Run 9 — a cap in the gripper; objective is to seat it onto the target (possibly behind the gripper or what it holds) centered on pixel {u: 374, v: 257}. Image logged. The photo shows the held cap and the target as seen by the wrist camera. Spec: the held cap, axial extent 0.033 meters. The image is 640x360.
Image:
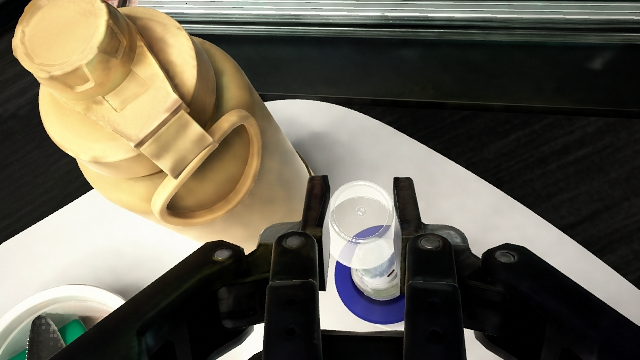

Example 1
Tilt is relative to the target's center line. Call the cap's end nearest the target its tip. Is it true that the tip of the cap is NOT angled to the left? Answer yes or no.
no

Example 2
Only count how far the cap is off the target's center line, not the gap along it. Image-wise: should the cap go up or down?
Down

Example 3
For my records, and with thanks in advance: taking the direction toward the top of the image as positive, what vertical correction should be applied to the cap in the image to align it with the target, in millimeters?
-5.1 mm

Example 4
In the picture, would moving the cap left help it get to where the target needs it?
No

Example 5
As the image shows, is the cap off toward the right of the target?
No
